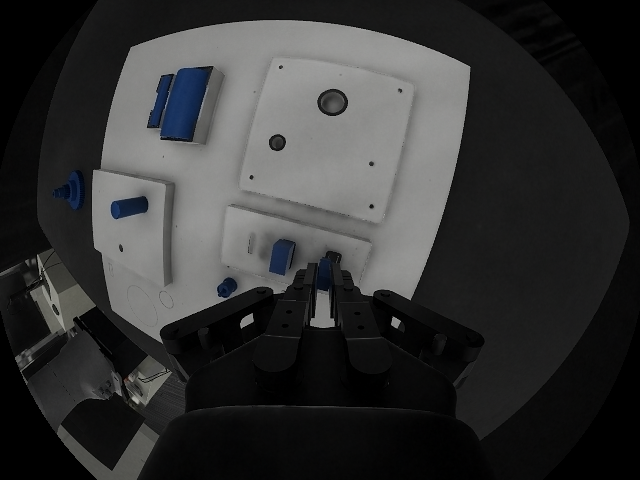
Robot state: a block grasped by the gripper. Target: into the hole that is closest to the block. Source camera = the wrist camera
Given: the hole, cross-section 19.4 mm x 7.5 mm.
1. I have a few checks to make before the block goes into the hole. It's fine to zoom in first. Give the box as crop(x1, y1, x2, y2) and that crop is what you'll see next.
crop(270, 230, 370, 330)
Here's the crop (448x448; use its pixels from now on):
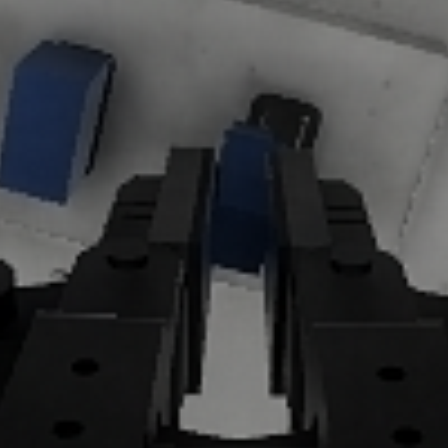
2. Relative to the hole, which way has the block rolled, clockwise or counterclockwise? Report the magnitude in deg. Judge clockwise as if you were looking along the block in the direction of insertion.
1° clockwise
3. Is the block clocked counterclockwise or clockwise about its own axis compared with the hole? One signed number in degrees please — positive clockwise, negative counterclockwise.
1
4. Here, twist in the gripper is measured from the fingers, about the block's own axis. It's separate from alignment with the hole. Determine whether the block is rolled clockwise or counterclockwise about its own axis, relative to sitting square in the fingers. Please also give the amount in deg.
14° clockwise
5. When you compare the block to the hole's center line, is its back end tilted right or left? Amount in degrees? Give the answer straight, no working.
4° right
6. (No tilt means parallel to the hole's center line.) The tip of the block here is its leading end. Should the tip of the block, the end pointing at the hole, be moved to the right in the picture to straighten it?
Yes
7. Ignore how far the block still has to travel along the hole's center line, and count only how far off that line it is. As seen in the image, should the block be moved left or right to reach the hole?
Right
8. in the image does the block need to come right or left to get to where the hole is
right
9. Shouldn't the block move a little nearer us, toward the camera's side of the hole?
Yes
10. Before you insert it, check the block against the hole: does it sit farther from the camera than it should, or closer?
Farther
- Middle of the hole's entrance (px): (272, 163)
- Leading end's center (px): (239, 172)
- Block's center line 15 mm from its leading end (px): (238, 208)
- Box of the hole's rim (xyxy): [236, 104, 308, 218]
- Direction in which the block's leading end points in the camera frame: [0.02, -0.25, 0.97]
